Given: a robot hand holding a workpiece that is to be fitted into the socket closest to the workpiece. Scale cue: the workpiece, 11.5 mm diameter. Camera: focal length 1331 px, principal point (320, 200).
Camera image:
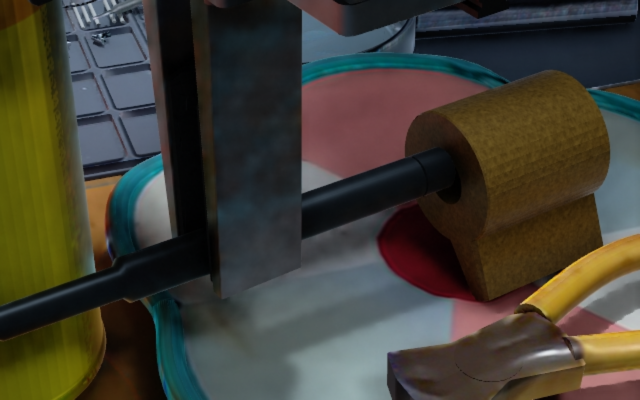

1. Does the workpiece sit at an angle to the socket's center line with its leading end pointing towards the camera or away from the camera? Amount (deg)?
away, 1°
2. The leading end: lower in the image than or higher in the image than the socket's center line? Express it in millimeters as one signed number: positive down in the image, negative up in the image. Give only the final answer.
-3.2
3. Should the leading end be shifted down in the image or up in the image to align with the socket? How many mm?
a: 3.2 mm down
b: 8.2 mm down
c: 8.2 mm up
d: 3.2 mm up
a
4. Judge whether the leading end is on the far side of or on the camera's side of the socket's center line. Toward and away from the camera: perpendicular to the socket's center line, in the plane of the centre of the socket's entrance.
camera's side
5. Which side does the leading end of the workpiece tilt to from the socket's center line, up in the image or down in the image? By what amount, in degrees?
down, 1°
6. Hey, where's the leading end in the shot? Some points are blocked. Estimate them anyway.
(443, 166)
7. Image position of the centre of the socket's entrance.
(444, 178)
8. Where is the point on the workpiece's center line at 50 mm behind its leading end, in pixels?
(290, 221)
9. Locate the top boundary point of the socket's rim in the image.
(435, 152)
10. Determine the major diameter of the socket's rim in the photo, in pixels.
54 px
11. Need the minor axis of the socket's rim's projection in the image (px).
29 px
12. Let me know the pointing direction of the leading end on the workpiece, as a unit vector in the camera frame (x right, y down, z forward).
[0.83, -0.29, 0.47]
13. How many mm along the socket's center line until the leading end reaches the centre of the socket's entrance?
1.1 mm
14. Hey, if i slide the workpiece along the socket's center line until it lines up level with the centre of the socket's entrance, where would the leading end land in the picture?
(446, 165)
